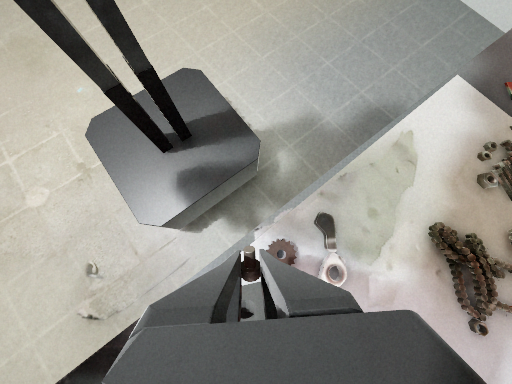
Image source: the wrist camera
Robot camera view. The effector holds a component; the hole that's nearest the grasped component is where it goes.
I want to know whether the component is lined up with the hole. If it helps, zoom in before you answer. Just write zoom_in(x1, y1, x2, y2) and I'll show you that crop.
zoom_in(190, 200, 340, 350)
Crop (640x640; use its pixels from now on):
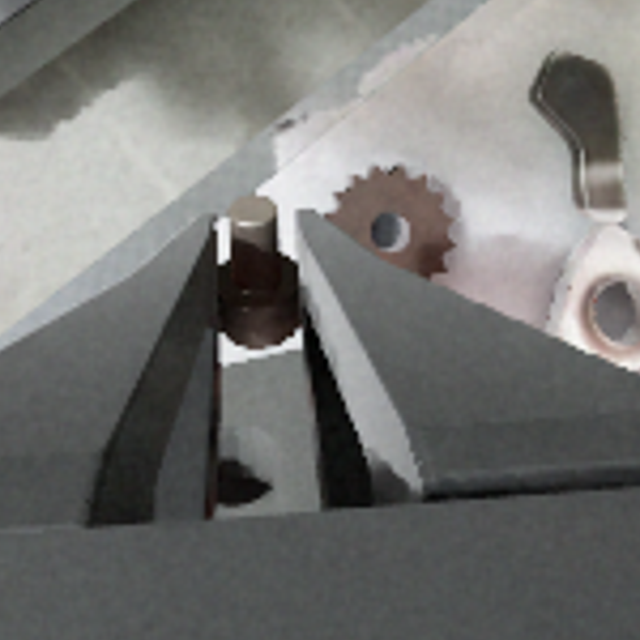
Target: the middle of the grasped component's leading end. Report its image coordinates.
[260, 316]
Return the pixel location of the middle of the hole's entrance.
[235, 463]
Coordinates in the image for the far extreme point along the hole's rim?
[233, 425]
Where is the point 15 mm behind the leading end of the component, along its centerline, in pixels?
[254, 235]
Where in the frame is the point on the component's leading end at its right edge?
[303, 312]
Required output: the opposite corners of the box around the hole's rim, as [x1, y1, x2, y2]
[189, 425, 281, 506]
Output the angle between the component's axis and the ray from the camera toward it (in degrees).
45 degrees
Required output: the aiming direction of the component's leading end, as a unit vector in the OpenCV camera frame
[0.04, 0.93, 0.37]
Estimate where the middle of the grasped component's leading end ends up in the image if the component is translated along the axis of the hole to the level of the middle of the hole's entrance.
[272, 496]
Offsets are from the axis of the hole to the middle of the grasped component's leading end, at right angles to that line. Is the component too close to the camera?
Yes.
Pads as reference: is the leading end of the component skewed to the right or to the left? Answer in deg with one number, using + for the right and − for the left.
1
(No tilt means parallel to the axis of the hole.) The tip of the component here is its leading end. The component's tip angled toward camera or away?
away
